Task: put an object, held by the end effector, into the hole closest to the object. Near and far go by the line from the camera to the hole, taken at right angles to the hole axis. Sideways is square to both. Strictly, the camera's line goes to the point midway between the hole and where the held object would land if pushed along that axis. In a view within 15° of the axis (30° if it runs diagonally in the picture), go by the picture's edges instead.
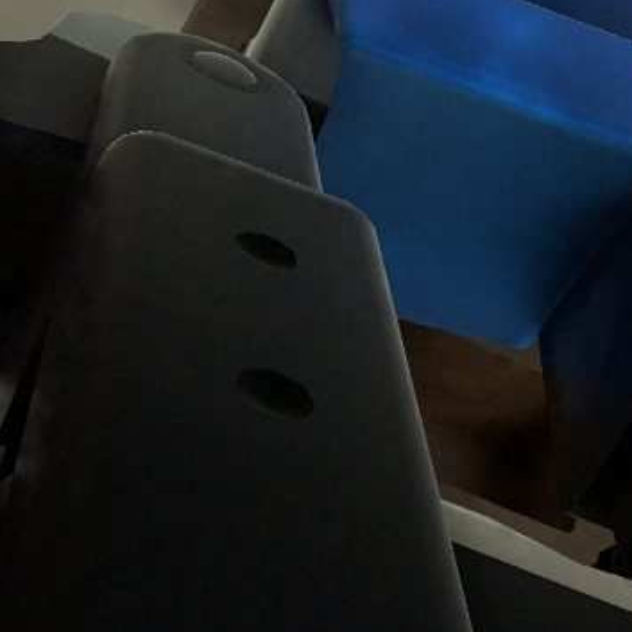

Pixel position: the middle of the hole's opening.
[434, 397]
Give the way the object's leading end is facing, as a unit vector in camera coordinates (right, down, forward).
[-0.45, 0.63, 0.63]
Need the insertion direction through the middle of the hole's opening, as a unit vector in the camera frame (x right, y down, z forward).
[-0.47, 0.63, 0.63]
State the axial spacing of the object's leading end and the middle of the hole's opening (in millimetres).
9.6 mm
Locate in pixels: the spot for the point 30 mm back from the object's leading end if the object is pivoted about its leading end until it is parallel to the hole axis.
[520, 44]
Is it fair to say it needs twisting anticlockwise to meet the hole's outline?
No
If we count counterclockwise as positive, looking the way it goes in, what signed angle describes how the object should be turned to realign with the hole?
-11.2°
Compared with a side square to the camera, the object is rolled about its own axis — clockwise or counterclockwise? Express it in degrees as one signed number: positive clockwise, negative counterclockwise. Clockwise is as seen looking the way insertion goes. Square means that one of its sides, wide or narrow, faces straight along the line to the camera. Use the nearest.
-22.9
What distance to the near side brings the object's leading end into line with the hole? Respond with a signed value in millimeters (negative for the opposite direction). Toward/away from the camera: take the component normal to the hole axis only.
2.4
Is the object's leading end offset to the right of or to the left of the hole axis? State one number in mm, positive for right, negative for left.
-13.1
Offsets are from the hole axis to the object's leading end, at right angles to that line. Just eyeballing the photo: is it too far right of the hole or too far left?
It's too far left.
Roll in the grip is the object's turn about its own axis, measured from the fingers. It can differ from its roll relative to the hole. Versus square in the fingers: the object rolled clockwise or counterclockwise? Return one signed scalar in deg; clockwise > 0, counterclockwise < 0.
-12.1
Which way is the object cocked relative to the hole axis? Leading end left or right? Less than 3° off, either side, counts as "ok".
ok
